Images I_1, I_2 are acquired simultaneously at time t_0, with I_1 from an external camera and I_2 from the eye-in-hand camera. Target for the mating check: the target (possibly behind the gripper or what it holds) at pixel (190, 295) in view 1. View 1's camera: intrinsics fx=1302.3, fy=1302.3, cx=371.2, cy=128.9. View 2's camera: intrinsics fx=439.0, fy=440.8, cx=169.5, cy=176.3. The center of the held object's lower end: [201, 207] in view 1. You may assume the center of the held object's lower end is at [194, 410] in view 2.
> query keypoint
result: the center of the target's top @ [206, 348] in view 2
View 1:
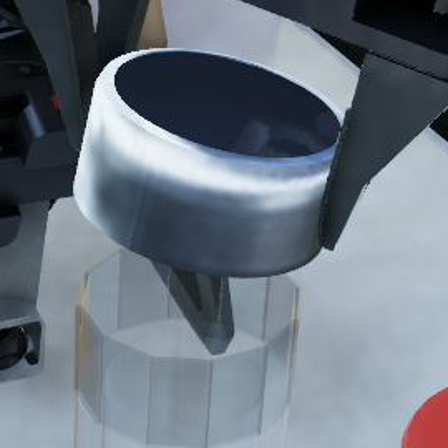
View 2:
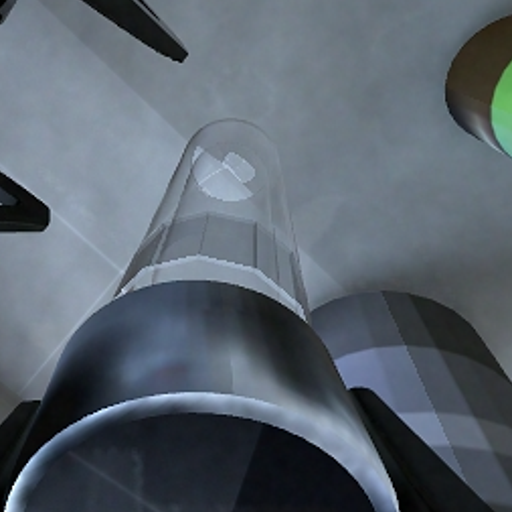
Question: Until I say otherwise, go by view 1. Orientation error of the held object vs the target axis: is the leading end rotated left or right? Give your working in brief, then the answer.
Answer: Leading end at [201, 207]
30 mm back along its center line: [228, 105]
If it were straight, that would be at [208, 103]
The difference has a component of 19.8 px right
At about 4.01 px/mm, that's 19.8 / 4.01 = 4.9 mm
Its rear end leans asin(4.9 / 30) = 9° that way, so its leading end points left
Final answer: left
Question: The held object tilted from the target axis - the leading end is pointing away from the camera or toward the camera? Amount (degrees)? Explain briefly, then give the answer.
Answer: If it were straight, the held object would be seen about 60° from end-on
It's seen about 62° from end-on
Its rear end leans 62 - 60 = 2° away from the camera, so its leading end points toward the camera
Final answer: 2° toward
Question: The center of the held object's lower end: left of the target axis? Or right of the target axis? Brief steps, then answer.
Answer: Leading end at [201, 207], target at [190, 295]
Gap along the axis ≈ 24.9 mm
Pushed straight on, it lands at [196, 287]
Its miss has a component of 5.6 px right
Scale that way ≈ 3.77 px/mm
Offset = 5.6 / 3.77 = 1.5 mm
Final answer: right
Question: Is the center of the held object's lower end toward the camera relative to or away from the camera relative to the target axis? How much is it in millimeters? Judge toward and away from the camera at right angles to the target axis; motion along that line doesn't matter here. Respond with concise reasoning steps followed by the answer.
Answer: View 1: leading end at [201, 207], target at [190, 295]
View 2: leading end at [194, 410], target at [206, 348]
Let g be the gap along the axis, d the offset away from view 1's camera, and s the offset to the right in view 1
s ≈ 1.5 mm
In view 1 it looks 23.0 mm out along the axis: 0.83 g + 0.55 d = 23.0
In view 2 it looks 13.5 mm out along the axis: 0.67 g - 0.66 d - 0.35 s = 13.5
Solving: g = 25.0 mm, d = 4.1 mm
Final answer: 4.1 mm away
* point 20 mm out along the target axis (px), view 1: [194, 231]
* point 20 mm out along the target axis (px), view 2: [197, 406]
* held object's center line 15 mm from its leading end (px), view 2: [196, 470]
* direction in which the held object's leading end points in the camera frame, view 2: [0.04, -0.27, 0.96]
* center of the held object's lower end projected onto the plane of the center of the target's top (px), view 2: [205, 335]
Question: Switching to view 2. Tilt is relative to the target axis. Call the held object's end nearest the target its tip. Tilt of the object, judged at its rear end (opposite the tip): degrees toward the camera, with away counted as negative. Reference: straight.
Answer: 6°
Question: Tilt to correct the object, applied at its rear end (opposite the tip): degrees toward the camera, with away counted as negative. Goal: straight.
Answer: -6°
